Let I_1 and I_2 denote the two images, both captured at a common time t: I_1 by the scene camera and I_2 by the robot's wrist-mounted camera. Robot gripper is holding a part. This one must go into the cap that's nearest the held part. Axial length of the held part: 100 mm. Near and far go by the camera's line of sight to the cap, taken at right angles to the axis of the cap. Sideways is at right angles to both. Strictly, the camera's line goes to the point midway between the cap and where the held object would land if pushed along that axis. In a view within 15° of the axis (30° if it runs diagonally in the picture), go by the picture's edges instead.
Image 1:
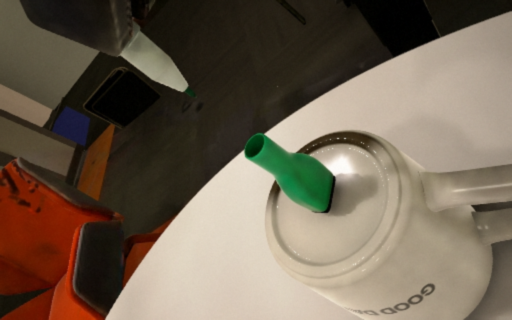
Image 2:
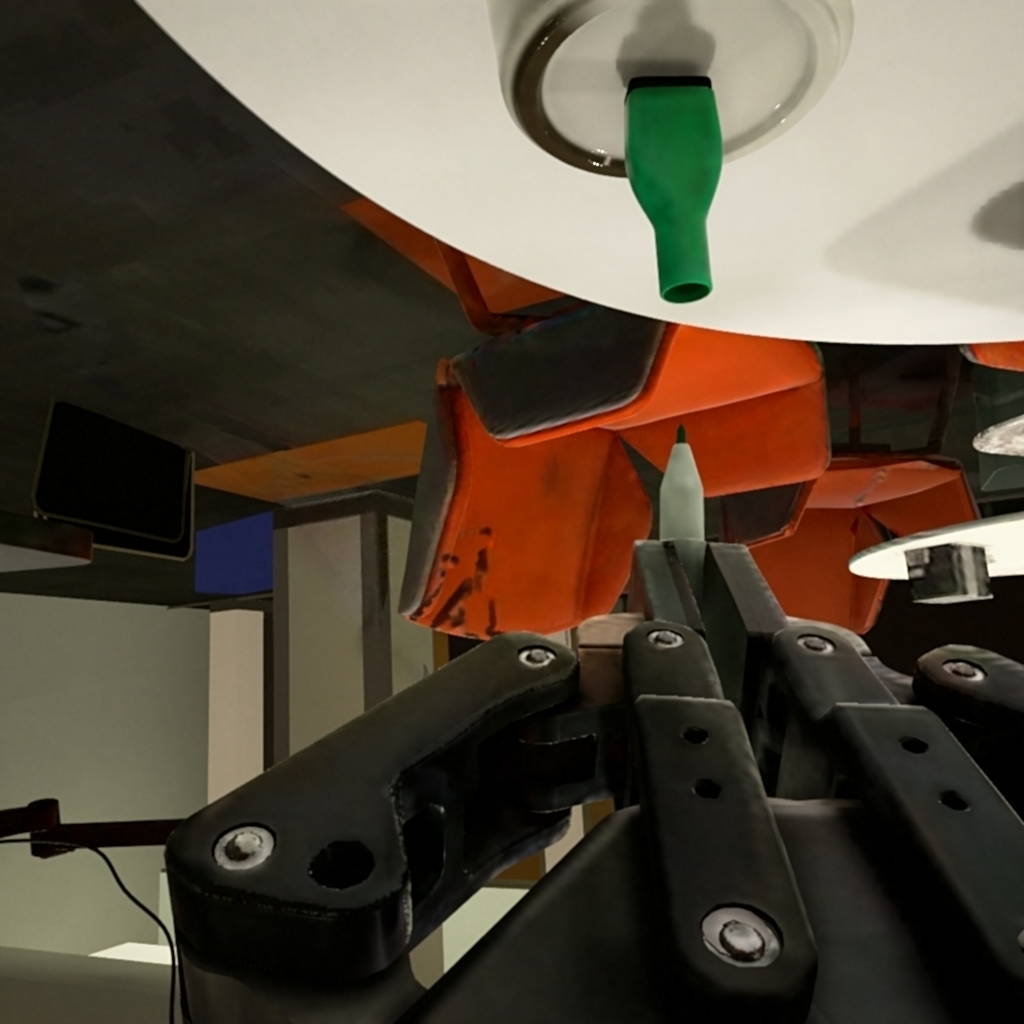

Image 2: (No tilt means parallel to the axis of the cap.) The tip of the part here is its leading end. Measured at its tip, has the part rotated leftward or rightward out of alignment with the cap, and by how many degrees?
Rightward, 4°
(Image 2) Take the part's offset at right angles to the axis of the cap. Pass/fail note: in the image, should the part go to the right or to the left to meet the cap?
To the right
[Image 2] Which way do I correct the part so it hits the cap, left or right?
right
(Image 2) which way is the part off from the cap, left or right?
left
